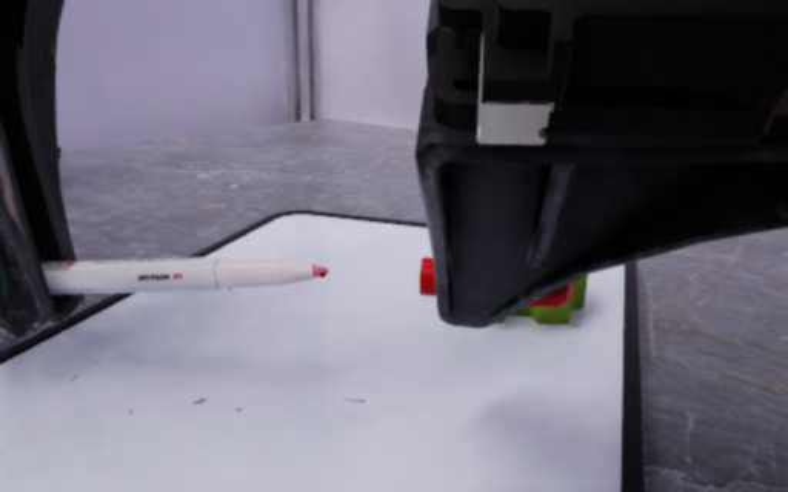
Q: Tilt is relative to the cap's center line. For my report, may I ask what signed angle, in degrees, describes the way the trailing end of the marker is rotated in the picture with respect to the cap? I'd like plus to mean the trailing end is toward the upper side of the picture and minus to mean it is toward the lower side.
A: -4°
